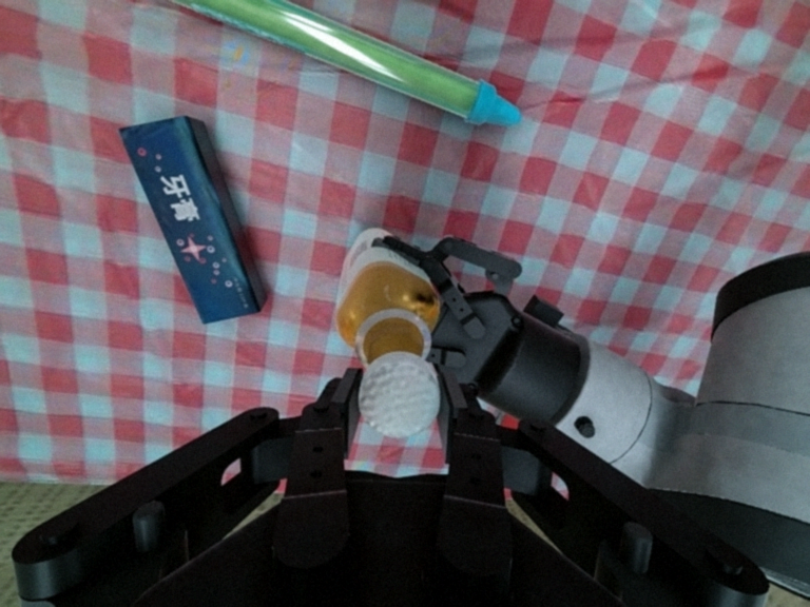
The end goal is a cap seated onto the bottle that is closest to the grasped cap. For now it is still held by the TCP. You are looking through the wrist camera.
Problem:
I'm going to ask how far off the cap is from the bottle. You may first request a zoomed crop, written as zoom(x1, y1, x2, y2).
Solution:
zoom(340, 320, 480, 460)
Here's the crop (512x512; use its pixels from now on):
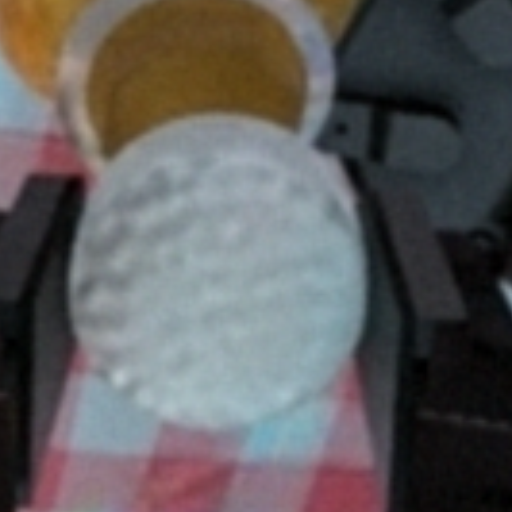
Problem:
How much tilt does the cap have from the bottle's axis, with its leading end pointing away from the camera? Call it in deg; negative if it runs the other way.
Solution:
14
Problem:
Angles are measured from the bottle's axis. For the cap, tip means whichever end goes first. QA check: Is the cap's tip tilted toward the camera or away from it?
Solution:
The tip is tilted 14° away from the camera.
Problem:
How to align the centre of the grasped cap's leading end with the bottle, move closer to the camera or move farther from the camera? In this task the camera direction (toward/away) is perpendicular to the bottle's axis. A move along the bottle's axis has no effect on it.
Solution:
Closer
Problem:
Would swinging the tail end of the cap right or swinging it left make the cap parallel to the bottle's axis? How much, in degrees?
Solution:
Right, 5°
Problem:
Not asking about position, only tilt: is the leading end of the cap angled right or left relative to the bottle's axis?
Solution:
Right
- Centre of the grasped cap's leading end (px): (219, 248)
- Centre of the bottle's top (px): (203, 127)
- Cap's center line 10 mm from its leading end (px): (218, 283)
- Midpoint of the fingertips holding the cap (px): (219, 274)
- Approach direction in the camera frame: [-0.12, -0.39, 0.91]
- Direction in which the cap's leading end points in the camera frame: [0.00, -0.17, 0.99]
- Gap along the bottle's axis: 23.2 mm
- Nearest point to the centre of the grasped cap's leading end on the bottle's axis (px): (221, 225)
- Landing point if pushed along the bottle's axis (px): (202, 148)
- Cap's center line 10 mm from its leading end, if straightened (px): (228, 300)
